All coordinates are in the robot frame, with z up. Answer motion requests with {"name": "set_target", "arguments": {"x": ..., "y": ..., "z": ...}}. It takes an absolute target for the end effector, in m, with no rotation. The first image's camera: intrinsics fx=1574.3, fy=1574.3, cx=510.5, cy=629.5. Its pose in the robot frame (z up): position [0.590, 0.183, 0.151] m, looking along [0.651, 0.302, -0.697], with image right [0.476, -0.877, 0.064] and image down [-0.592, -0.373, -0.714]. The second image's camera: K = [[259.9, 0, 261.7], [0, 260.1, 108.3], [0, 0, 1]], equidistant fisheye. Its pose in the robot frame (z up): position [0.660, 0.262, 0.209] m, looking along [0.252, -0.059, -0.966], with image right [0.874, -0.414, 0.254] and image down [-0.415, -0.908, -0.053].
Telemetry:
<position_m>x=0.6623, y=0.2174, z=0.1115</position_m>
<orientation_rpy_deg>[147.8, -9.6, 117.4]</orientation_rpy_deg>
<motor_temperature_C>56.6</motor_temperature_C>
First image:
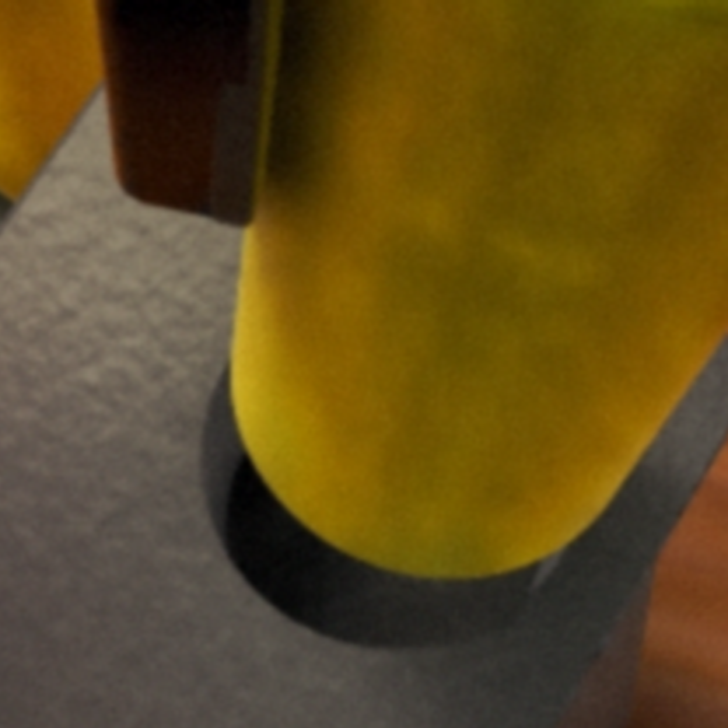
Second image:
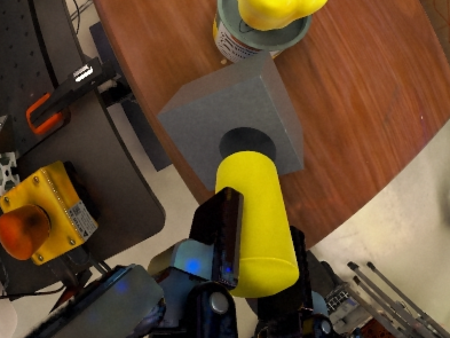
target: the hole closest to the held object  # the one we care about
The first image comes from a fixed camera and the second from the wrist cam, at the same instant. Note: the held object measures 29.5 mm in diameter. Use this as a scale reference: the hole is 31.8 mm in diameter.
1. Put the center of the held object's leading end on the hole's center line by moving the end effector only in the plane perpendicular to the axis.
{"name": "set_target", "arguments": {"x": 0.6604, "y": 0.2191, "z": 0.1110}}
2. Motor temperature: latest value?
56.6 C
